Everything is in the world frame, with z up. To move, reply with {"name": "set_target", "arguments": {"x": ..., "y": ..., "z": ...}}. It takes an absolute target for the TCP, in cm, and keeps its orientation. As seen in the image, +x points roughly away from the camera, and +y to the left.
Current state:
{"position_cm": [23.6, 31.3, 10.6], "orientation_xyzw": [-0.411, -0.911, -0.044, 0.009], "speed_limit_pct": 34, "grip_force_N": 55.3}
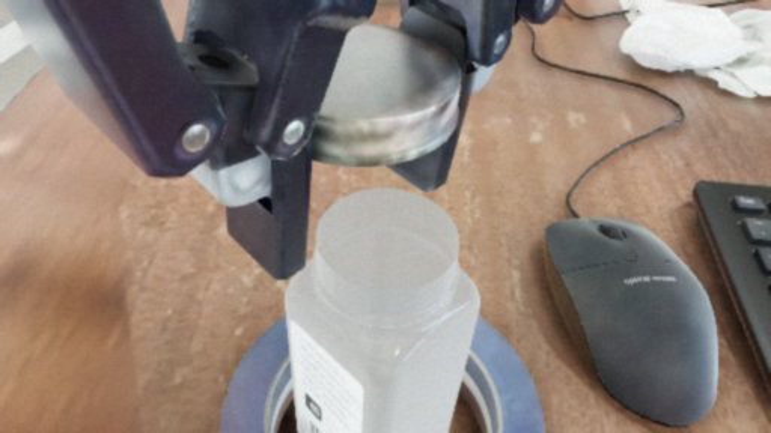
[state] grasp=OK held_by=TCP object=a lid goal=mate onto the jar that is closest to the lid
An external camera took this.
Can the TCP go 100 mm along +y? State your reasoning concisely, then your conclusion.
Now at [23.6, 31.3, 10.6]
Move by [0.0, 10.0, 0.0]
x: 23.6 + 0.0 = 23.6
y: 31.3 + 10.0 = 41.3
z: 10.6 + 0.0 = 10.6
Final answer: {"name": "set_target", "arguments": {"x": 23.6, "y": 41.3, "z": 10.6}}
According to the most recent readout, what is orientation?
[-0.411, -0.911, -0.044, 0.009]
